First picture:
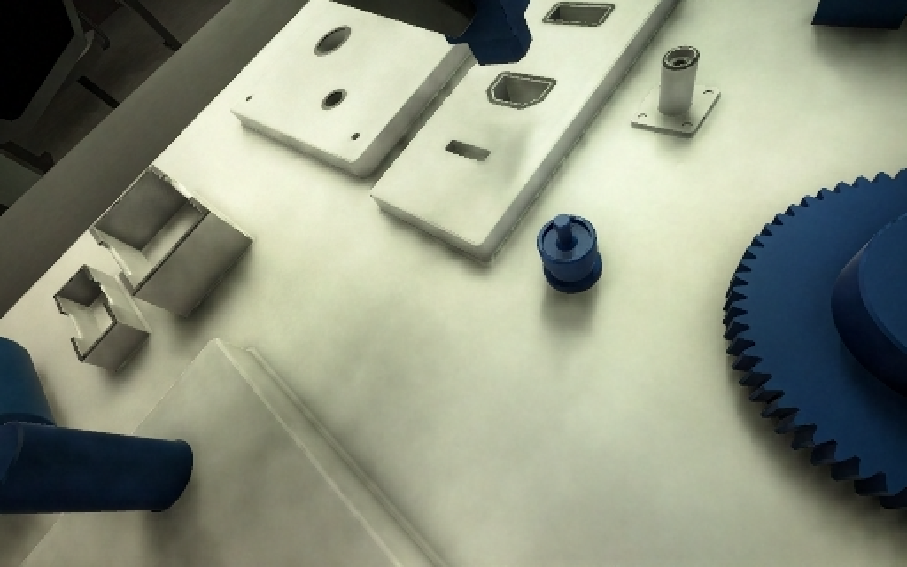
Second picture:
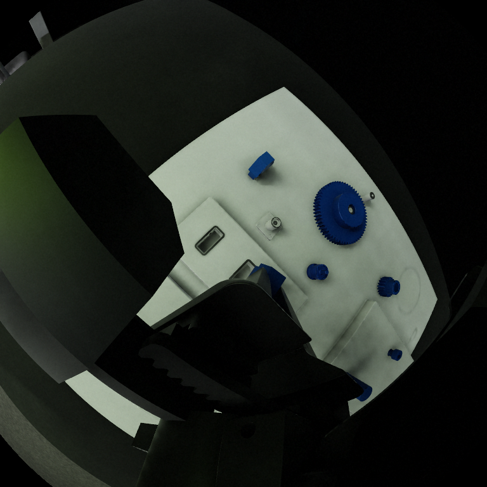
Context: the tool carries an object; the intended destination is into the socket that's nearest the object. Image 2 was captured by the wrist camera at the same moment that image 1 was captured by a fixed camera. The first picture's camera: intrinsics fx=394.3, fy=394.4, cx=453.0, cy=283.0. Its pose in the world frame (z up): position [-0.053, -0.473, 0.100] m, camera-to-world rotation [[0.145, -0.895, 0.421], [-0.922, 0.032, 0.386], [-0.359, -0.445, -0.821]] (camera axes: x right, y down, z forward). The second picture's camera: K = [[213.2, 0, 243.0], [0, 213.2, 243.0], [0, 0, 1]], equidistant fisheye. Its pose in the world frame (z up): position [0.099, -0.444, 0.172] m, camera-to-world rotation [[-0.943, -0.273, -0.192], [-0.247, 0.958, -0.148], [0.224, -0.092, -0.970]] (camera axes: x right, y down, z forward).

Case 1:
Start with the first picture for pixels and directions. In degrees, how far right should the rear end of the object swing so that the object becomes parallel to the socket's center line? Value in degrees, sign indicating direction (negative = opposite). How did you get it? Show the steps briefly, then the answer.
Leading end at (502, 52)
10 mm back along its center line: (488, 23)
If it were straight, that would be at (492, 18)
The difference has a component of 5.4 px left
At about 3.86 px/mm, that's 5.4 / 3.86 = 1.4 mm
Its rear end leans asin(1.4 / 10) = 8° that way, so its leading end points right
So: 8

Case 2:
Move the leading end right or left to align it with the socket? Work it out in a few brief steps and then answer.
Leading end at (502, 52), socket at (517, 90)
Gap along the axis ≈ 15.3 mm
Pushed straight in, it lands at (514, 96)
Its miss has a component of 4.2 px left
Scale that way ≈ 3.21 px/mm
Offset = 4.2 / 3.21 = 1.3 mm
So: Right

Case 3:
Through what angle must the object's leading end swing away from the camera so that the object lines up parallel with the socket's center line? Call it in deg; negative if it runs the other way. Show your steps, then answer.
If it were straight, the object would be seen about 59° from end-on
It's seen about 53° from end-on
Its rear end leans 59 - 53 = 6° towards the camera, so its leading end points away from the camera
So: -6

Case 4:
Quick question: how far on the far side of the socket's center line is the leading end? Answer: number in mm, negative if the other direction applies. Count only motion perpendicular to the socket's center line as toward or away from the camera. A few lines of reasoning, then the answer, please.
The first picture: leading end at (502, 52), socket at (517, 90)
The second picture: leading end at (253, 278), socket at (244, 275)
Let g be the gap along the axis, d the offset away from the first picture's camera, and s the offset to the right in the first picture
s ≈ -1.3 mm
In the first picture it looks 10.9 mm out along the axis: 0.81 g + 0.59 d = 10.9
In the second picture it looks 6.2 mm out along the axis: 0.24 g - 0.95 d - 0.22 s = 6.2
Solving: g = 15.2 mm, d = -2.4 mm
So: -2.4
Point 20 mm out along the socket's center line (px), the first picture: (501, 30)
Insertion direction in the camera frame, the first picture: [0.36, 0.44, 0.82]
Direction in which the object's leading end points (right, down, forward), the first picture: [0.47, 0.32, 0.82]
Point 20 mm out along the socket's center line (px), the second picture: (251, 277)
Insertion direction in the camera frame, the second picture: [-0.22, 0.09, 0.97]
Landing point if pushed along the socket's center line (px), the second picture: (247, 277)

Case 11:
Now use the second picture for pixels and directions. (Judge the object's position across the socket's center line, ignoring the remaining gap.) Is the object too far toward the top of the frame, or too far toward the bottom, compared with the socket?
Too far toward the bottom

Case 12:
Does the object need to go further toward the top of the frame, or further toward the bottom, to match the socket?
Further toward the top
